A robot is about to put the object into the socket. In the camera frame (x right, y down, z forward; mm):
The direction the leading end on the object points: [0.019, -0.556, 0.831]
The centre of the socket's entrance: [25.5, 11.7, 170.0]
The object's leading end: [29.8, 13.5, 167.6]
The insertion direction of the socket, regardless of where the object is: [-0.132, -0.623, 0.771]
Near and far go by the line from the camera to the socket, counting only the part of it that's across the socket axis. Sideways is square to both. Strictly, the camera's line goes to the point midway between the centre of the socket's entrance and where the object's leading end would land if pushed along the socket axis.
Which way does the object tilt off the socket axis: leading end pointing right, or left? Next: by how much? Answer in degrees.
right, 6°
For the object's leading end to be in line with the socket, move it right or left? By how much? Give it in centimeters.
left, 0.36 cm
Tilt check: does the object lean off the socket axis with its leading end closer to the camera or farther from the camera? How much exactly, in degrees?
farther, 8°
